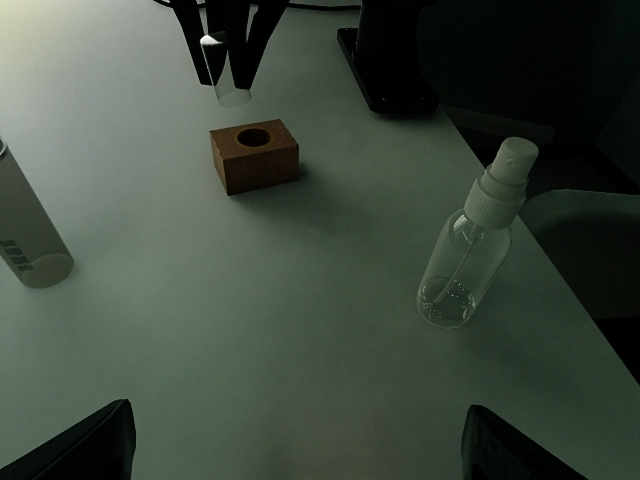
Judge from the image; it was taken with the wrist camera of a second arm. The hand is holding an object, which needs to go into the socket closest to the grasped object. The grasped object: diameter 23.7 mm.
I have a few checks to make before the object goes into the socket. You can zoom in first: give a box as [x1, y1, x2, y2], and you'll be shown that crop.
[130, 10, 290, 170]
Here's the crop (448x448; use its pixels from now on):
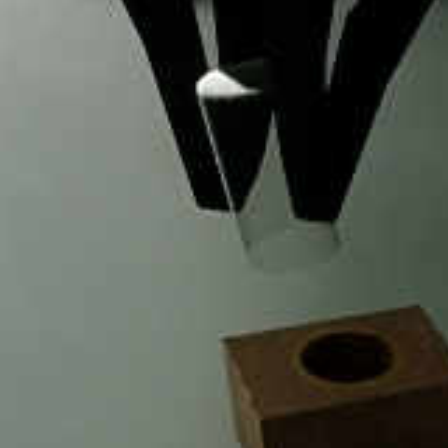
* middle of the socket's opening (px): (347, 356)
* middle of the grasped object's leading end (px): (293, 249)
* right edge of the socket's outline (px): (394, 354)
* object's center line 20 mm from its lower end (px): (271, 169)
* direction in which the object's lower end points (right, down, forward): [0.10, 0.69, 0.72]
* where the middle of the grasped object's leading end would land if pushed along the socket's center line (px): (302, 345)
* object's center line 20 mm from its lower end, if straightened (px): (285, 169)
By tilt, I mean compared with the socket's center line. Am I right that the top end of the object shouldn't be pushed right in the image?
No
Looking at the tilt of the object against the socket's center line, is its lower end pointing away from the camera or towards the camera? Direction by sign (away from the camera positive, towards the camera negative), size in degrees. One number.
-2
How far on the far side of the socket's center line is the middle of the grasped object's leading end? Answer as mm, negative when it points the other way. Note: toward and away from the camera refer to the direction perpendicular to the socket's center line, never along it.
6.4
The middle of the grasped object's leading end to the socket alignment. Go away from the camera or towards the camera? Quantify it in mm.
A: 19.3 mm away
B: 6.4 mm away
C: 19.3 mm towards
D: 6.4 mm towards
D
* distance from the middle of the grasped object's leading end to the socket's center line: 13.2 mm
